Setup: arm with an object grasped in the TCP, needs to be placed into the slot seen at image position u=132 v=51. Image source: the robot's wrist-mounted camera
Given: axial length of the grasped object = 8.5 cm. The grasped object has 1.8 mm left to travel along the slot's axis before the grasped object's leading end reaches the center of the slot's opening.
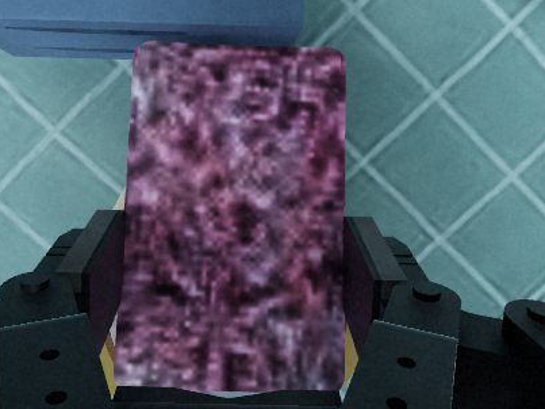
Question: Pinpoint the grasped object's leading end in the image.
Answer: [240, 44]
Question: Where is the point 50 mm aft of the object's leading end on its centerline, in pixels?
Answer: [234, 240]
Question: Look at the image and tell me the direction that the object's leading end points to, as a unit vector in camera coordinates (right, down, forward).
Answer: [0.03, -0.98, 0.17]
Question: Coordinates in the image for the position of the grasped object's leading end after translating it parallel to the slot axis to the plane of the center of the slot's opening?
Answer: [240, 38]
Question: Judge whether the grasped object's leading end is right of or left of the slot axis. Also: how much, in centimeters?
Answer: right, 2.98 cm
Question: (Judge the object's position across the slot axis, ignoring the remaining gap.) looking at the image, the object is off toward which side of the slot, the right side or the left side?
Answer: the right side
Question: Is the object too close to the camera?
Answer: Yes.
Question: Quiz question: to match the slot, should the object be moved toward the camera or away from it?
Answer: Away from it
